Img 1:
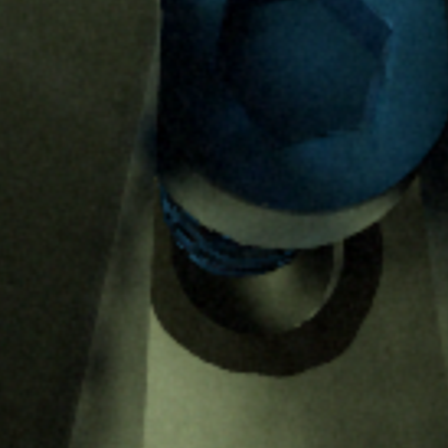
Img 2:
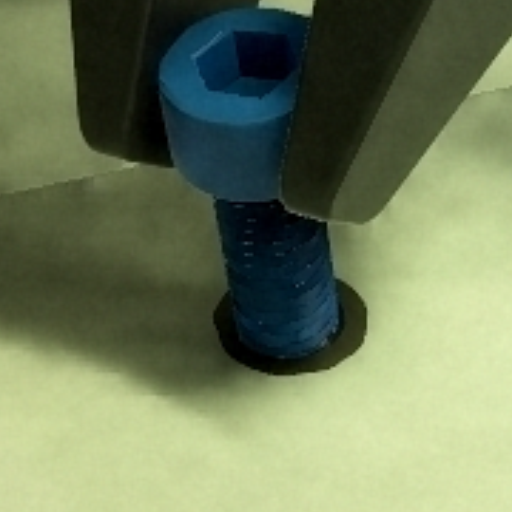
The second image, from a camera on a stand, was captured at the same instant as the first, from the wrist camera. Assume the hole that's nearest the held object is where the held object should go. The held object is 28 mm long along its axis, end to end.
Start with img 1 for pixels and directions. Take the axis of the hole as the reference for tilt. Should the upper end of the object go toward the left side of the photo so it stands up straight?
Yes
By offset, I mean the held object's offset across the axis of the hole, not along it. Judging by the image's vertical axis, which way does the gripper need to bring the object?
Down
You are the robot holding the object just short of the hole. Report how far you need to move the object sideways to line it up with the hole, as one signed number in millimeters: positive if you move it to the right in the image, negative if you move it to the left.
+0.9 mm
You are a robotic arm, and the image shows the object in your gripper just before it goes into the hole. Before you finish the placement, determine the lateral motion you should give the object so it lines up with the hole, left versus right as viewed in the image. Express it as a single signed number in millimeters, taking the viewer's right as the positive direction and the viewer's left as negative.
+0.9 mm
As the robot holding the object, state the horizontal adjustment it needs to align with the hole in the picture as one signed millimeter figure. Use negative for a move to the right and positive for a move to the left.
-0.9 mm
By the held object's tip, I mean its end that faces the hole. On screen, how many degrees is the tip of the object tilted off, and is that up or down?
8°, down
